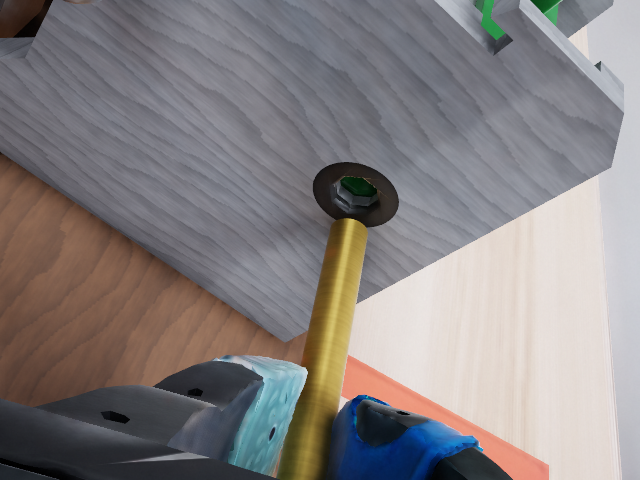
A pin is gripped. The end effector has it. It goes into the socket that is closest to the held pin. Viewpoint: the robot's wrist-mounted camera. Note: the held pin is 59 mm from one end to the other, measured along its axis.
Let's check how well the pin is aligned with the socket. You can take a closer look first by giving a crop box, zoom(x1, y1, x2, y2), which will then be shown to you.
zoom(190, 160, 420, 390)
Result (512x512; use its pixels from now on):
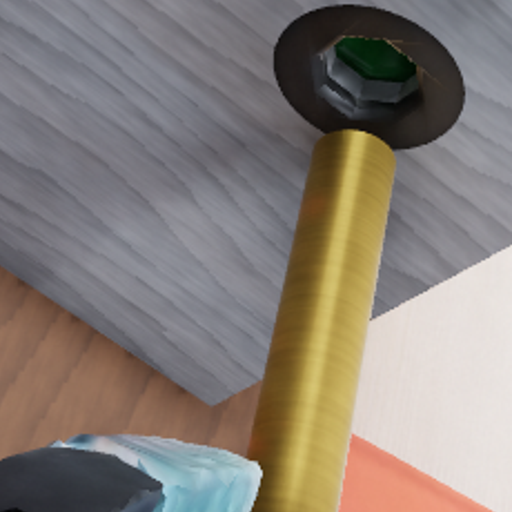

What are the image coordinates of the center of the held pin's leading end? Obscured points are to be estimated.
(354, 154)

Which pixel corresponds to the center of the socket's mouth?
(368, 79)

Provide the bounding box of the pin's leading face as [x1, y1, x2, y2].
[312, 125, 396, 183]

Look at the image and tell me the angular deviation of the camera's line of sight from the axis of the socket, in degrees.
46°

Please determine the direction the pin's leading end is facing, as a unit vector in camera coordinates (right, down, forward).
[0.17, -0.74, 0.65]

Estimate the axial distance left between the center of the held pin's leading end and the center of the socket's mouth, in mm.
2 mm

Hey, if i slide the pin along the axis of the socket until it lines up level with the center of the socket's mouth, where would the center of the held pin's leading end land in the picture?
(360, 138)

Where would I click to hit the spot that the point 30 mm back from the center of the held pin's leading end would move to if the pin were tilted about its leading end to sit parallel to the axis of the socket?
(256, 412)

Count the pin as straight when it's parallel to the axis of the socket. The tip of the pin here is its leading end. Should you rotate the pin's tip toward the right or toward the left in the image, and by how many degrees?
Toward the right, 7°

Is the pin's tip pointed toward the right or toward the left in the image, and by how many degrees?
Toward the left, 7°

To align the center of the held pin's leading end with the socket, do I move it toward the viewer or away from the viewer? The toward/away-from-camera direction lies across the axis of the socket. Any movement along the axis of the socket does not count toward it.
Toward

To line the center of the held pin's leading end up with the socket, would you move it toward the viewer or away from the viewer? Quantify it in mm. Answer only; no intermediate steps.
Toward, 8 mm

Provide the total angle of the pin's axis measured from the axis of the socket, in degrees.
7°
